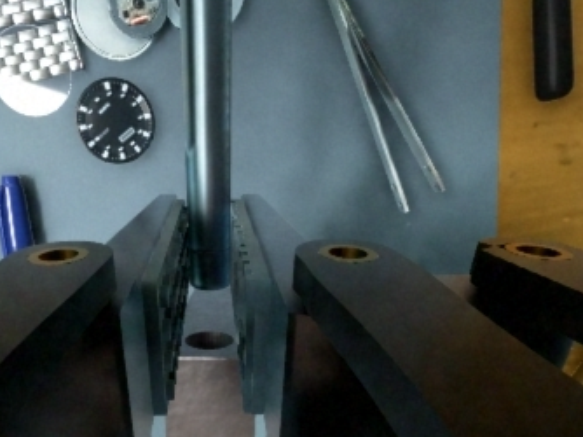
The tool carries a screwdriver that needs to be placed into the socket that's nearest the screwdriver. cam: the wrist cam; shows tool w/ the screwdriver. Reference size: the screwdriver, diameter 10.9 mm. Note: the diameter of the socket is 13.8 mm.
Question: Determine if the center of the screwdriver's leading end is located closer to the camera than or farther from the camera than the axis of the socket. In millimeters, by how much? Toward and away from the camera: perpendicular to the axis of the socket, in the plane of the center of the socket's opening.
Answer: 0 mm
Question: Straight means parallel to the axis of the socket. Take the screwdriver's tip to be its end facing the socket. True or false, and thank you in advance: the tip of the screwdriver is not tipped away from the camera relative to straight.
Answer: False
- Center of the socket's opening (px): [209, 339]
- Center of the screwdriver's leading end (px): [210, 283]
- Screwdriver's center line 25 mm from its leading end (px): [208, 187]
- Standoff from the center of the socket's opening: 16 mm
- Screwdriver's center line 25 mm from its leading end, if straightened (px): [209, 186]
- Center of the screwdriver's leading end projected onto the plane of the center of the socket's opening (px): [210, 339]
